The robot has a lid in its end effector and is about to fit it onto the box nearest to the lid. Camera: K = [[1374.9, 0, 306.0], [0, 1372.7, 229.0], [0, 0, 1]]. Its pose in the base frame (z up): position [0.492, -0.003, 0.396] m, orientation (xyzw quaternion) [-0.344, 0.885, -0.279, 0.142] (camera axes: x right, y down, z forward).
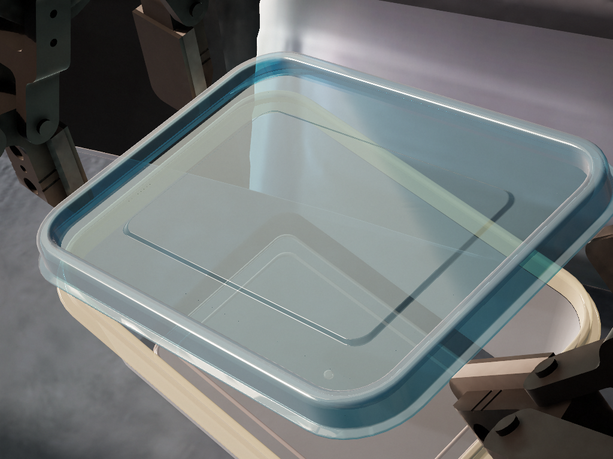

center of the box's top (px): [320, 283]
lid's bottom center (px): [312, 223]
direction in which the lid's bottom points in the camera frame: [0.29, 0.75, 0.60]
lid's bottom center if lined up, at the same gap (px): [314, 221]
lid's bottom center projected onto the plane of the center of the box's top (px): [317, 285]
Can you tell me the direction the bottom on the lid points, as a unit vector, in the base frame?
[-0.34, 0.02, -0.94]
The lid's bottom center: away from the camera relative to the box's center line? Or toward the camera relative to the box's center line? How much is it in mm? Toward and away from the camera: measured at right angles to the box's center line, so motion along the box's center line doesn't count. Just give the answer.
1 mm toward
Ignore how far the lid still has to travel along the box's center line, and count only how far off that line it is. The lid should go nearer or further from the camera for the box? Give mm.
Further, 1 mm.
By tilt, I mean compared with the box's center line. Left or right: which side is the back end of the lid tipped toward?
Left
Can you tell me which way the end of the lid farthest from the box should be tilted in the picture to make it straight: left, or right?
Right
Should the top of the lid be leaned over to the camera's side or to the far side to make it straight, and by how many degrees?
To the camera's side, 16 degrees.
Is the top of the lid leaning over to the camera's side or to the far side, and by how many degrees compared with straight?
To the far side, 16 degrees.
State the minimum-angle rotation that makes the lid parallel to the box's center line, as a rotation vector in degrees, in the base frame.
[-1, -20, 0]
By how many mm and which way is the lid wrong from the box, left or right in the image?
1 mm left
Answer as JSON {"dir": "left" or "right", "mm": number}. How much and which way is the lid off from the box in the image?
{"dir": "left", "mm": 1}
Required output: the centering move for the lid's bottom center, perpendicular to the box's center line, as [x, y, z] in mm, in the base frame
[0.0, -1.0, 0.0]
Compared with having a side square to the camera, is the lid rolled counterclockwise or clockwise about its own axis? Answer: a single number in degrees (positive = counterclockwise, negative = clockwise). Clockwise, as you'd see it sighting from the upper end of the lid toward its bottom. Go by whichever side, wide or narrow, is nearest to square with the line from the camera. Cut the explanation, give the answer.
+32
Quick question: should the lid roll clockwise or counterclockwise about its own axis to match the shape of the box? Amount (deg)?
1° clockwise
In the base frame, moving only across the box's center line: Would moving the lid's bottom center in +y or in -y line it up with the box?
-y
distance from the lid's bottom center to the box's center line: 1 mm
